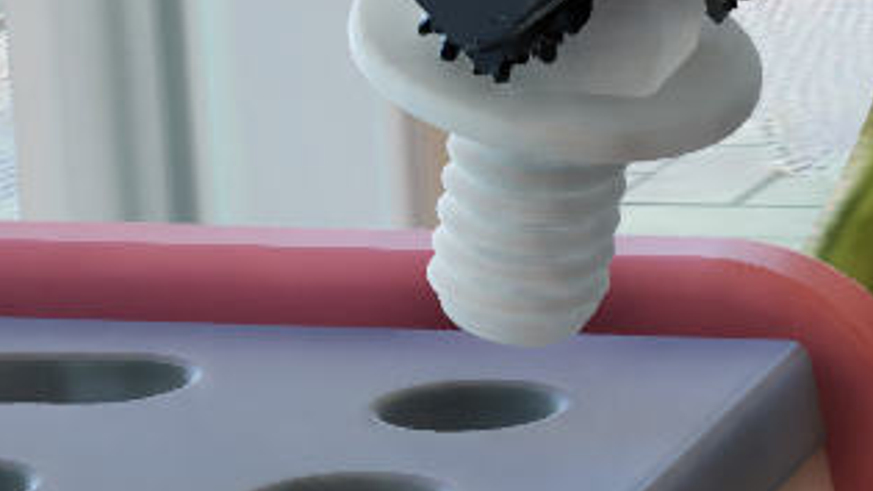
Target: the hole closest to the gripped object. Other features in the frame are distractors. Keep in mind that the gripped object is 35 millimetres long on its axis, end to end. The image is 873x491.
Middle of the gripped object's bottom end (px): [513, 306]
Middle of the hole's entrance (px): [470, 406]
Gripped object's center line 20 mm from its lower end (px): [548, 96]
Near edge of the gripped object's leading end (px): [511, 347]
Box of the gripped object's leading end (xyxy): [433, 266, 594, 348]
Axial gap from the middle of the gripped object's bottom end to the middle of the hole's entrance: 9.5 mm
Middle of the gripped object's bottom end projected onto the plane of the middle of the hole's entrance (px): [520, 416]
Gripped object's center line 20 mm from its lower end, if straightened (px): [498, 72]
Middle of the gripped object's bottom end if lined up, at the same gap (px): [462, 297]
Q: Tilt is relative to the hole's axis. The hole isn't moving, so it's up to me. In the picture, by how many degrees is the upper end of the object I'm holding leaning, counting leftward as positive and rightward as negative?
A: -11°
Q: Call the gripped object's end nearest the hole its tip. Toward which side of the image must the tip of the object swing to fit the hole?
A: Right
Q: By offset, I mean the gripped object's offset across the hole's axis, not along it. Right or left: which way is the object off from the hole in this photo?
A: It's off to the right.
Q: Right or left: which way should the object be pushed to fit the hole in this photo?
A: It should be pushed to the left.
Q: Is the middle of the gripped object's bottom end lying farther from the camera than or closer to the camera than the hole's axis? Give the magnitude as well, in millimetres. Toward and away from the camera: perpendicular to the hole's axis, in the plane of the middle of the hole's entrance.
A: Closer, 4.5 mm
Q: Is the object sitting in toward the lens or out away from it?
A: in
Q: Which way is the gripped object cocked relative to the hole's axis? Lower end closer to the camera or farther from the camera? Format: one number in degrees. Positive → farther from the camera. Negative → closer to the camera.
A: +16
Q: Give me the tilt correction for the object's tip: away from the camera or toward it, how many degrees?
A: Toward the camera, 16°
